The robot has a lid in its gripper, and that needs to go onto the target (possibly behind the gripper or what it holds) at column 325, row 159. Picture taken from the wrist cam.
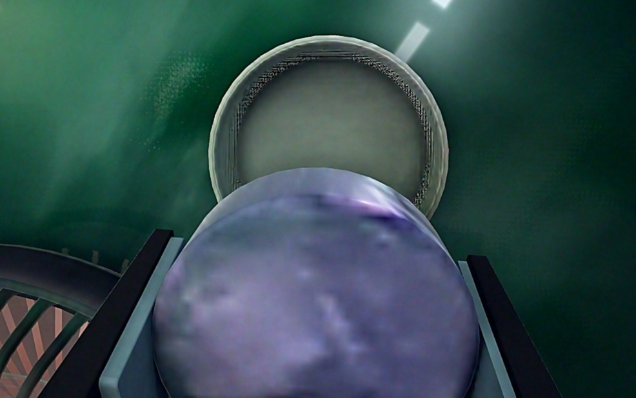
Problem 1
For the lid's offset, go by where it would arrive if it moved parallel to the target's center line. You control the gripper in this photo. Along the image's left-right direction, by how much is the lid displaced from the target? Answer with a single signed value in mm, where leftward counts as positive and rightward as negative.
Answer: +1.5 mm
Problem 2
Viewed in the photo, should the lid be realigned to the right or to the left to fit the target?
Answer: Right
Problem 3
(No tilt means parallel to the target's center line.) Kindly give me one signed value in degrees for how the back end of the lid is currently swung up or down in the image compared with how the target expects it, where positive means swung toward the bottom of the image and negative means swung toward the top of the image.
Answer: +10.0°
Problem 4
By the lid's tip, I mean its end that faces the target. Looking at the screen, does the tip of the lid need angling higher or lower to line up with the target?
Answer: Lower
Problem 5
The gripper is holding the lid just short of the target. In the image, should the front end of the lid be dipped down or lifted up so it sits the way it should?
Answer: down
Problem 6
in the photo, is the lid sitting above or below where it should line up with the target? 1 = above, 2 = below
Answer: 2
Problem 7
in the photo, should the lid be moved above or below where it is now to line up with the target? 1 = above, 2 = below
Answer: 1
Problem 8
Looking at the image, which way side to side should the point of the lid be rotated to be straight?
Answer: Right
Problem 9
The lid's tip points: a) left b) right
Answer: a
